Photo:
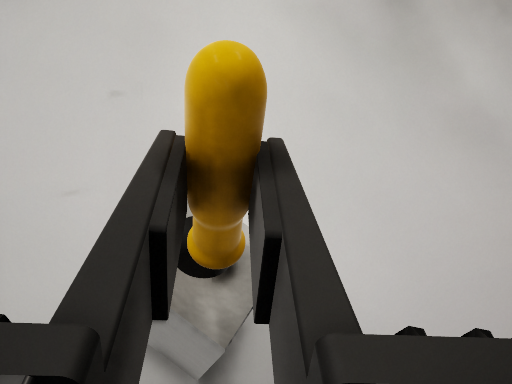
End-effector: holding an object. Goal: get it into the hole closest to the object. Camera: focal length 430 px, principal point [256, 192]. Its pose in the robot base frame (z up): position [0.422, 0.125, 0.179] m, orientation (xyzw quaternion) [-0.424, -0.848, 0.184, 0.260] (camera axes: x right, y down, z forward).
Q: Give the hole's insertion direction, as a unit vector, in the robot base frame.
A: [0.00, 0.00, -1.00]

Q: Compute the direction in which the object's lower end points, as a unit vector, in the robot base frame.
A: [-0.06, 0.18, -0.98]

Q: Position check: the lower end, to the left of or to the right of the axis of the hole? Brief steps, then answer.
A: Lower end at [216, 244], hole at [202, 245]
Gap along the axis ≈ 2.4 mm
Pushed straight in, it lands at [214, 247]
Its miss has a component of 12.3 px to the right
Scale that way ≈ 2.96 px/mm
Offset = 12.3 / 2.96 = 4.2 mm
=> right

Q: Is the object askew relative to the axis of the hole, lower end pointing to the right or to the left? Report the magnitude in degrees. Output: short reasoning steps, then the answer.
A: Lower end at [216, 244]
50 mm back along its center line: [222, 142]
If it were straight, that would be at [259, 154]
The difference has a component of 38.9 px to the left
At about 4.15 px/mm, that's 38.9 / 4.15 = 9.4 mm
Its upper end leans asin(9.4 / 50) = 11° that way, so its lower end points to the right
=> right, 11°

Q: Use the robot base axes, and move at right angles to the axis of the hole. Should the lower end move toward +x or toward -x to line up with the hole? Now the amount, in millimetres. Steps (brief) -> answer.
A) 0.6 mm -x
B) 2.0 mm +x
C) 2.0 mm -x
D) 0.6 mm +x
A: Move to the right ≈ -4.2 mm, along [-0.23, 0.97, 0.00]
Move further from the camera ≈ -1.1 mm, along [-0.97, -0.23, 0.00]
x: -4.2 × -0.23 + -1.1 × -0.97 = 2.0 mm
=> B

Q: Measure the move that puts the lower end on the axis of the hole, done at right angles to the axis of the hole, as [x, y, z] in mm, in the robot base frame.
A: [2.0, -3.8, 0.0]
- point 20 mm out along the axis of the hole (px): [214, 216]
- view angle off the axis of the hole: 28°
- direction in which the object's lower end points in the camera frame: [-0.11, 0.59, 0.80]
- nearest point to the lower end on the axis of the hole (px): [203, 242]
